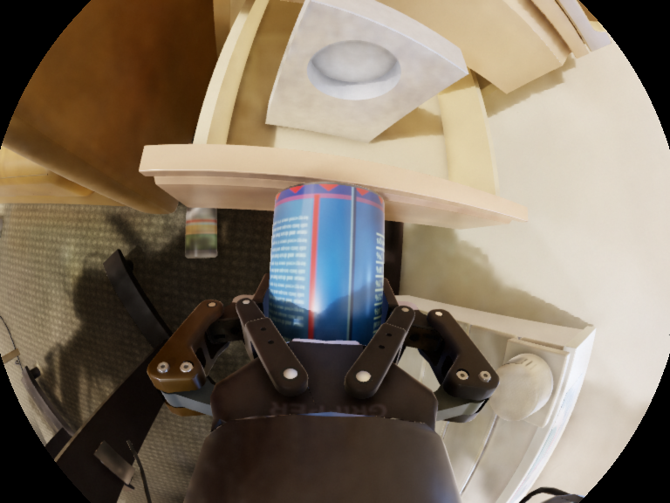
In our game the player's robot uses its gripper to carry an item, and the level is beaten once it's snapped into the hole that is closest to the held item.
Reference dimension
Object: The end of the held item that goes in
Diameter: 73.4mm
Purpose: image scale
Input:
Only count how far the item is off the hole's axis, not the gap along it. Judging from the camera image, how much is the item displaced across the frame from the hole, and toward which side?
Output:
15.9 mm toward the left
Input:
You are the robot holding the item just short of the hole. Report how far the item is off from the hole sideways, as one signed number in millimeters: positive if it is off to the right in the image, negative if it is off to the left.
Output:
-15.9 mm
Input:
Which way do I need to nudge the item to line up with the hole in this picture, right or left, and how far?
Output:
Right, 15.9 mm
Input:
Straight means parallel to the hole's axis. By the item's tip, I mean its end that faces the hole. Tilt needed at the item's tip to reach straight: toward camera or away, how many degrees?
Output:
Toward, 5°
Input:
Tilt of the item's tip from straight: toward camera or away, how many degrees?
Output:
Away, 5°
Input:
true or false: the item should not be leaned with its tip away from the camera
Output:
true
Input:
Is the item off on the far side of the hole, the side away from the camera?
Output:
Yes
